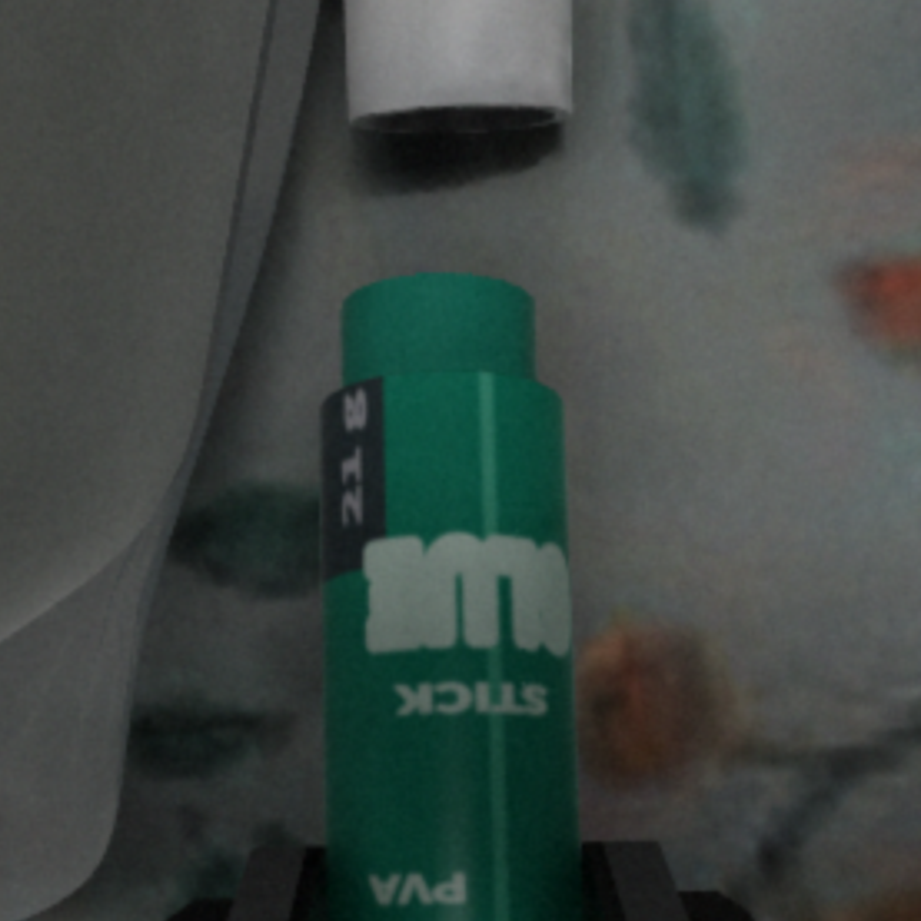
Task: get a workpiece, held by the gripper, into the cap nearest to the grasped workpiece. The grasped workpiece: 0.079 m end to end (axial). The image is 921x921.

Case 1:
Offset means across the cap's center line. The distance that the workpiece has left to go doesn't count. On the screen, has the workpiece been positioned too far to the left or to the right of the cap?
It has been positioned too far to the left.
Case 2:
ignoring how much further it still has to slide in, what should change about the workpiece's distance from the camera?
make it farther
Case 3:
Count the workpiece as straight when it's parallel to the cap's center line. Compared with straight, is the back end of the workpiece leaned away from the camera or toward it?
Toward the camera
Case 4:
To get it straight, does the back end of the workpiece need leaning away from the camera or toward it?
Away from the camera
